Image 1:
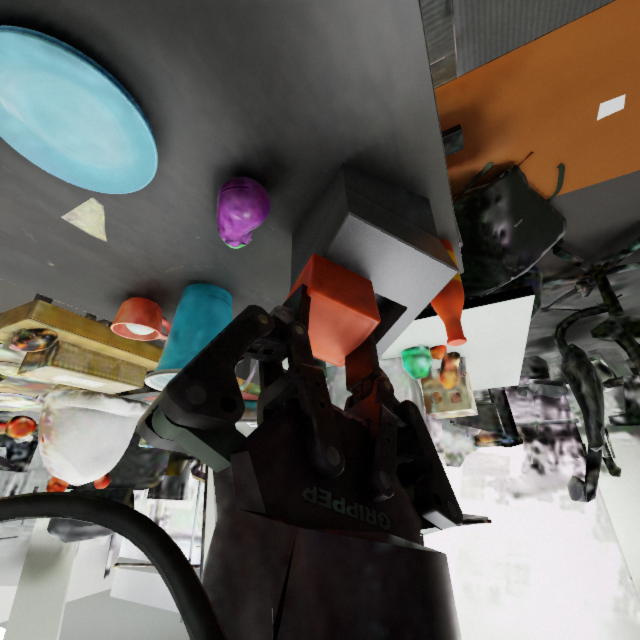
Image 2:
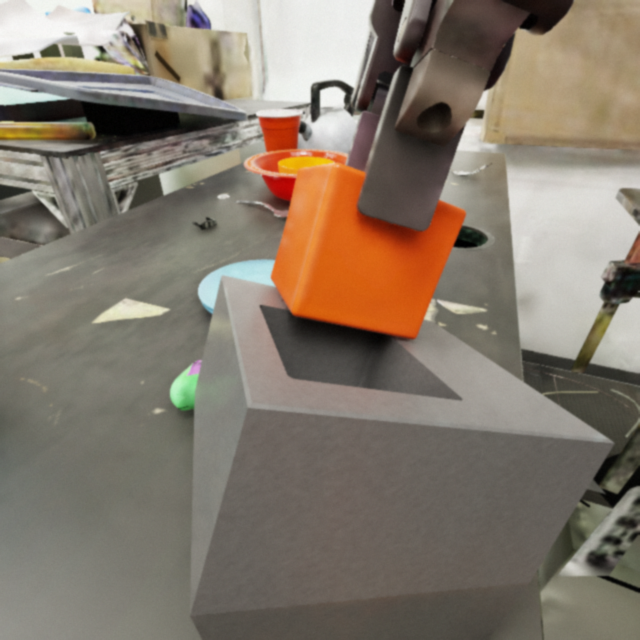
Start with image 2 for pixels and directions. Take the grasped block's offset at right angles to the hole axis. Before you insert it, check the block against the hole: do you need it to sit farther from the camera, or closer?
Closer

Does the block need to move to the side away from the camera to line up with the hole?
No

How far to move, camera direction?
38 mm toward the camera.

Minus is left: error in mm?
-8 mm

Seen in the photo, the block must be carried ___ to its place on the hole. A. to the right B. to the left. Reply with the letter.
A

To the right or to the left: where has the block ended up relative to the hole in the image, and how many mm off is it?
To the left, 8 mm
